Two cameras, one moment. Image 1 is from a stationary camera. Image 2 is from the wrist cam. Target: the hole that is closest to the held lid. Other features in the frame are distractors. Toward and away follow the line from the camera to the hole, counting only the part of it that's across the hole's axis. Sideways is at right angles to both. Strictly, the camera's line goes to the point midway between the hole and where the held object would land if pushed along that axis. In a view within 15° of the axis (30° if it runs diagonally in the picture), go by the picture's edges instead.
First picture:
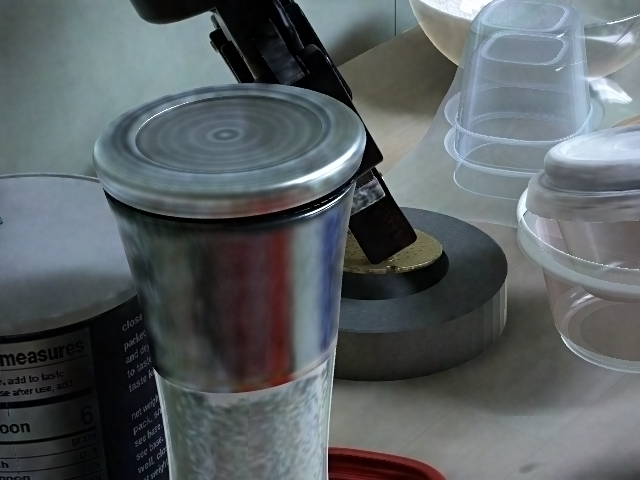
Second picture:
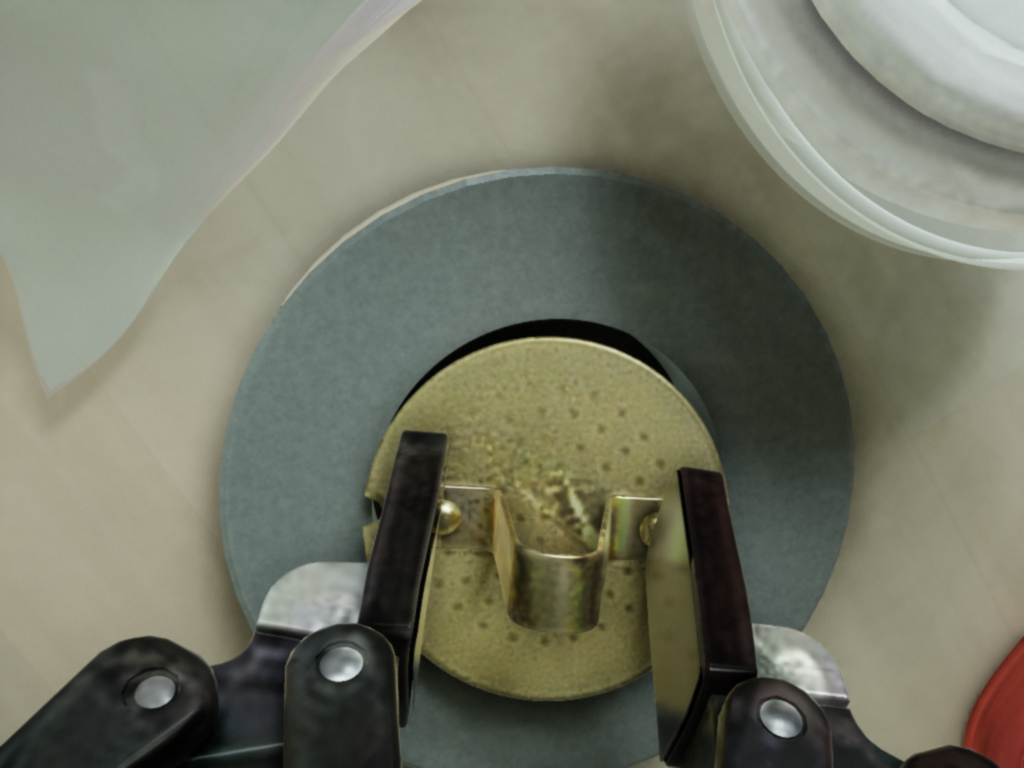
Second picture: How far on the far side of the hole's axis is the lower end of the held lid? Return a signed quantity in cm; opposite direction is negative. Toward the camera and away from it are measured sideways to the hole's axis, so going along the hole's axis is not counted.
0.03
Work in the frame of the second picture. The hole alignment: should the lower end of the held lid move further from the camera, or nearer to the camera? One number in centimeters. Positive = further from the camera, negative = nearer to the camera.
-0.03
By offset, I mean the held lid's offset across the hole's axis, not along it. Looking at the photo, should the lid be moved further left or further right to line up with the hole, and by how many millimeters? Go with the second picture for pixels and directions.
Further right, 2.6 mm
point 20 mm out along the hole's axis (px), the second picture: (580, 541)
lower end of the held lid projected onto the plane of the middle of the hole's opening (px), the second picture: (541, 507)
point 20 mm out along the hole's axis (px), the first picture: (374, 220)
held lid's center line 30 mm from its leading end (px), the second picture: (564, 572)
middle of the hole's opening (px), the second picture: (553, 498)
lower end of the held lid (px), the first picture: (370, 250)
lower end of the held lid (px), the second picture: (547, 519)
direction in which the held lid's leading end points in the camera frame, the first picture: [-0.04, 0.94, 0.33]
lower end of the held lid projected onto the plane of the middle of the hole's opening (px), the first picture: (370, 262)
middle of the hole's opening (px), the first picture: (375, 264)
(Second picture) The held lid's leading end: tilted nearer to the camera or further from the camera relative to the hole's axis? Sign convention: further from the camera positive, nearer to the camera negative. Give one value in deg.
9
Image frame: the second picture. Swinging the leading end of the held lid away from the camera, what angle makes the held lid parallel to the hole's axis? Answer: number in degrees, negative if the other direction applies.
-9
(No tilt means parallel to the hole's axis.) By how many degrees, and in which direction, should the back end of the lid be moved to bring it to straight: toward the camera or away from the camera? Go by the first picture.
9°, toward the camera
